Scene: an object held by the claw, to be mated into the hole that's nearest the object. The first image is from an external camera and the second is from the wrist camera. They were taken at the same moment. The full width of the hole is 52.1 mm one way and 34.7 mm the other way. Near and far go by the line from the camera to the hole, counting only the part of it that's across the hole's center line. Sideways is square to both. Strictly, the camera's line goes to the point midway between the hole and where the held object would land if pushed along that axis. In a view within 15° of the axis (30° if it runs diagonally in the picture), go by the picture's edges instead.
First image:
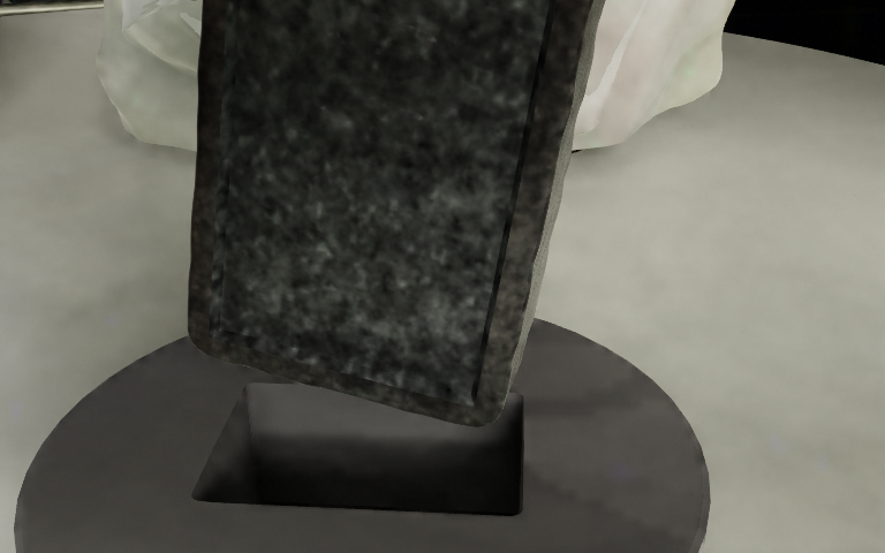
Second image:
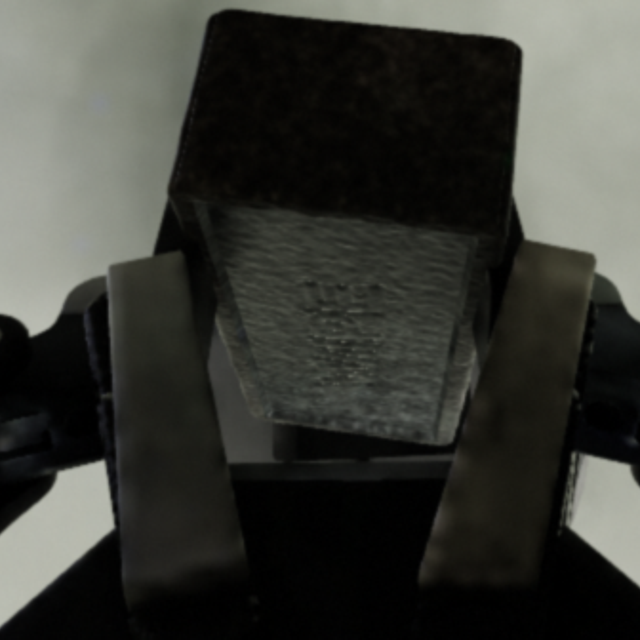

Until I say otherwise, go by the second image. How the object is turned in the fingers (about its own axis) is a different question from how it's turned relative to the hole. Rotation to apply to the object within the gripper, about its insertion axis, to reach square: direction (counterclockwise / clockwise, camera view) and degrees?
counterclockwise, 9°

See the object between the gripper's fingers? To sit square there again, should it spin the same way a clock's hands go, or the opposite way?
It should spin the opposite way to a clock's hands, by 9°.

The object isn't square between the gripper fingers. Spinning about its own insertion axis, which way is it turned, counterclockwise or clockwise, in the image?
clockwise

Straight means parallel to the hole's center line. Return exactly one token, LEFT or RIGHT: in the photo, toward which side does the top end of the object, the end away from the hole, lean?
RIGHT

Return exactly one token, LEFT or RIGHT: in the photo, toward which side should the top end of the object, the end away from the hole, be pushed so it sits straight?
LEFT

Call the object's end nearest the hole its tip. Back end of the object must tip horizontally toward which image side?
Left

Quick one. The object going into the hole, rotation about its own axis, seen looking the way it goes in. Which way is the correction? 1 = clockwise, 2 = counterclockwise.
2
